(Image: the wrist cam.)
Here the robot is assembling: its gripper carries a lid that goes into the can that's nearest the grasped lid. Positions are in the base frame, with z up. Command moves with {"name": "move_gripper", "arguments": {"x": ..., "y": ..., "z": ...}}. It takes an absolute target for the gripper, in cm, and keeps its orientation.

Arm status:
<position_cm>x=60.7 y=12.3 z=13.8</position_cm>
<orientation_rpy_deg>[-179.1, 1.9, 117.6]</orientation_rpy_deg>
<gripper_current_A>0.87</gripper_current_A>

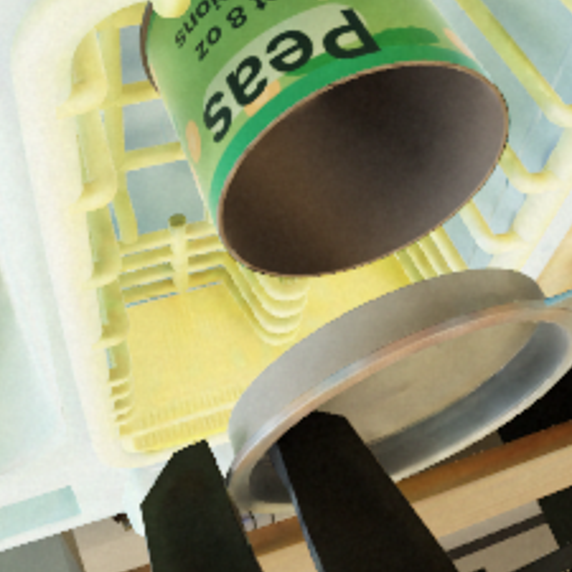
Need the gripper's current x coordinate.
60.7 cm
